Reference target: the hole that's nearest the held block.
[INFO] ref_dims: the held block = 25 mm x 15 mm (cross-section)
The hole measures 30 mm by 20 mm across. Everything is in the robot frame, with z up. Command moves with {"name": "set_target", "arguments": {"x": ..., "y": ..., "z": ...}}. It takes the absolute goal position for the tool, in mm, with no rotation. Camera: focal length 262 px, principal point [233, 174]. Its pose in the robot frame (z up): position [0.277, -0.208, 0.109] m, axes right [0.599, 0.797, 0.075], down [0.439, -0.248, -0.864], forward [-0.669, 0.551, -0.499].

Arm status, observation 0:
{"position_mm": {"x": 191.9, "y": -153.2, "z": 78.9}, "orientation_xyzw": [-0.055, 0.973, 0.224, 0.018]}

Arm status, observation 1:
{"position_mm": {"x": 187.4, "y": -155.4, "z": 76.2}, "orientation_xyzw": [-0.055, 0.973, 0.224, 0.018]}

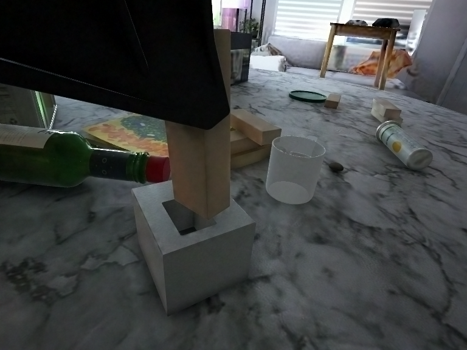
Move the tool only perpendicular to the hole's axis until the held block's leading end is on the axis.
{"name": "set_target", "arguments": {"x": 176.5, "y": -157.1, "z": 76.2}}

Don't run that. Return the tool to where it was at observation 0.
{"name": "set_target", "arguments": {"x": 191.9, "y": -153.2, "z": 78.9}}

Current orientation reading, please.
[-0.055, 0.973, 0.224, 0.018]
